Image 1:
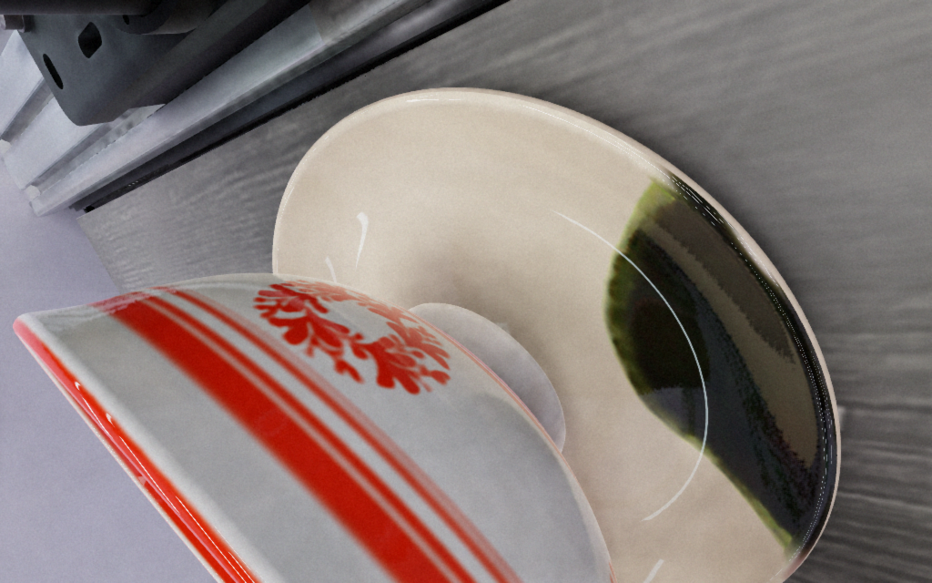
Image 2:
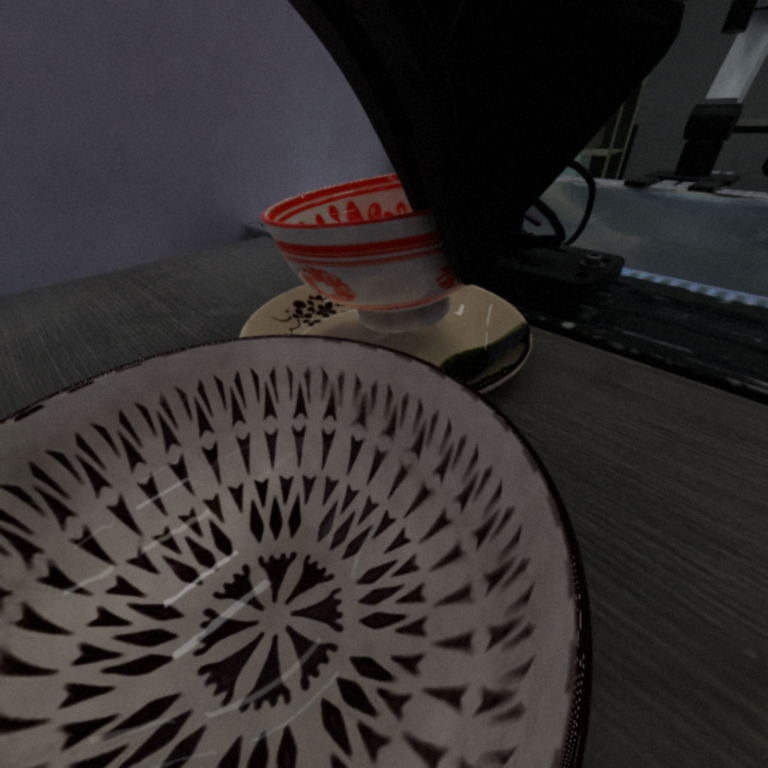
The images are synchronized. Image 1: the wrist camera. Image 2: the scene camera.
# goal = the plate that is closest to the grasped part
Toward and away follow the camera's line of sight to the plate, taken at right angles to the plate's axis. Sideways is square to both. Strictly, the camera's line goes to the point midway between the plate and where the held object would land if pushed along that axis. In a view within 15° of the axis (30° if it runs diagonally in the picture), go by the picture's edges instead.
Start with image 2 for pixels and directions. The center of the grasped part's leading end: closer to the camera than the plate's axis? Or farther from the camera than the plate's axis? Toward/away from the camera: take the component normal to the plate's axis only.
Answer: Farther
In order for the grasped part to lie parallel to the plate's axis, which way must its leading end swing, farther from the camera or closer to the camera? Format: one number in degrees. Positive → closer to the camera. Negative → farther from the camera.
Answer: -1
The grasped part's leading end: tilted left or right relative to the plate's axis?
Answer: Right
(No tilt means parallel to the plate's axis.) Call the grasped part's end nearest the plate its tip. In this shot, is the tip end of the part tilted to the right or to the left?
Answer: It's tilted to the right.
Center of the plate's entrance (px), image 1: (471, 401)
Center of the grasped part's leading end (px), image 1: (476, 385)
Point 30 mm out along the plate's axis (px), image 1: (399, 485)
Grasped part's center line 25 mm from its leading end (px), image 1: (407, 462)
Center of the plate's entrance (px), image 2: (383, 321)
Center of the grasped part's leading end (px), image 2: (404, 312)
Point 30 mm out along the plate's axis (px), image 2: (382, 265)
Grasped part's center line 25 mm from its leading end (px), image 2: (398, 266)
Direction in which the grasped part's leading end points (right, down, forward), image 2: [0.15, 0.81, 0.56]
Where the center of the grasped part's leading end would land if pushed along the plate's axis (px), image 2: (404, 319)
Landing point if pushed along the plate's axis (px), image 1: (484, 375)
